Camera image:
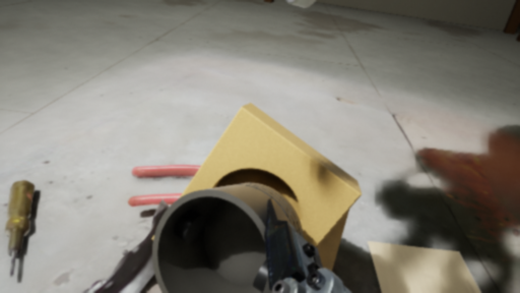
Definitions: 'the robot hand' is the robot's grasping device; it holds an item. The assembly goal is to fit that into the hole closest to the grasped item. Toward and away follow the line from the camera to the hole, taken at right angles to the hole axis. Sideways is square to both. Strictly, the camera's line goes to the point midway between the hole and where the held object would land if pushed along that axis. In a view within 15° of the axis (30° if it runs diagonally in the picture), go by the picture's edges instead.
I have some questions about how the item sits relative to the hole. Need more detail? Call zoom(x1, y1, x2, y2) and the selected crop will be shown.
zoom(120, 93, 320, 293)
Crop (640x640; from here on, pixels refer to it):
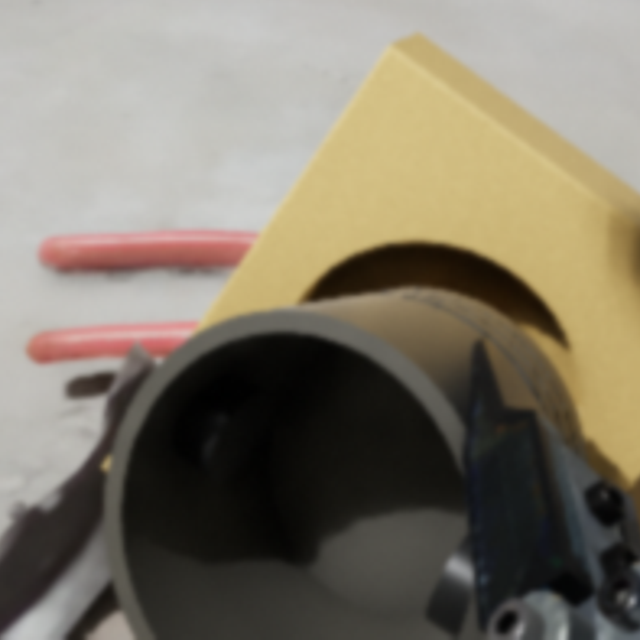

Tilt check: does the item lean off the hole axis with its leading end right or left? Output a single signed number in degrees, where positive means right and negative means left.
+15

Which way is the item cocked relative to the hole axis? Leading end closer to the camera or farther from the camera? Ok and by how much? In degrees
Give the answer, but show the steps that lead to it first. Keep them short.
Leading end at [422, 458]
50 mm back along its center line: [287, 531]
If it were straight, that would be at [351, 619]
The difference has a component of 39.9 px closer to the camera
At about 6.36 px/mm, that's 39.9 / 6.36 = 6.3 mm
Its back end leans asin(6.3 / 50) = 7° that way, so its leading end points farther from the camera
Answer: 7° farther
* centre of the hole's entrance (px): [424, 391]
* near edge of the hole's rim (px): [486, 257]
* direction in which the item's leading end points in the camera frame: [0.35, 0.03, 0.94]
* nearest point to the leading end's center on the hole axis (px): [396, 447]
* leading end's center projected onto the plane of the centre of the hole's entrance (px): [446, 401]
